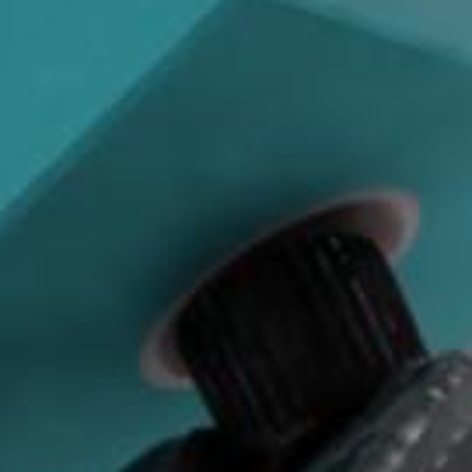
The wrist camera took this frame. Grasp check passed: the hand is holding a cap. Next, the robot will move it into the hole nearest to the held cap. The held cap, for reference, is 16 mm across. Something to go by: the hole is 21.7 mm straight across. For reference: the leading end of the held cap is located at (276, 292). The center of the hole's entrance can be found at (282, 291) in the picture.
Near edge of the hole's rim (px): (253, 245)
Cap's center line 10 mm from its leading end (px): (335, 414)
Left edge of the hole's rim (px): (160, 369)
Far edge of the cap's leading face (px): (297, 325)
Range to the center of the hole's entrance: 15.6 cm
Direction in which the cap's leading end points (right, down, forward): [-0.42, -0.83, 0.37]
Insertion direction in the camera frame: [-0.52, -0.78, 0.35]
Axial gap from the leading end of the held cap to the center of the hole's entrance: 3.3 mm
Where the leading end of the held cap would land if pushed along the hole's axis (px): (252, 255)

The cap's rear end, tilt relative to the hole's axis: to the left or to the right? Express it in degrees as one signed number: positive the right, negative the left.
-6

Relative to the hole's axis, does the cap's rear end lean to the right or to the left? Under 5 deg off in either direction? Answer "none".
Left

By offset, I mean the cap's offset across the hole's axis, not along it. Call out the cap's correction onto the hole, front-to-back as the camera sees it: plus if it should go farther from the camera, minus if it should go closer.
+9.4 mm

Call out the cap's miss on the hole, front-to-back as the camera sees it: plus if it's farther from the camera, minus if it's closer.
-9.4 mm
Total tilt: 6 deg
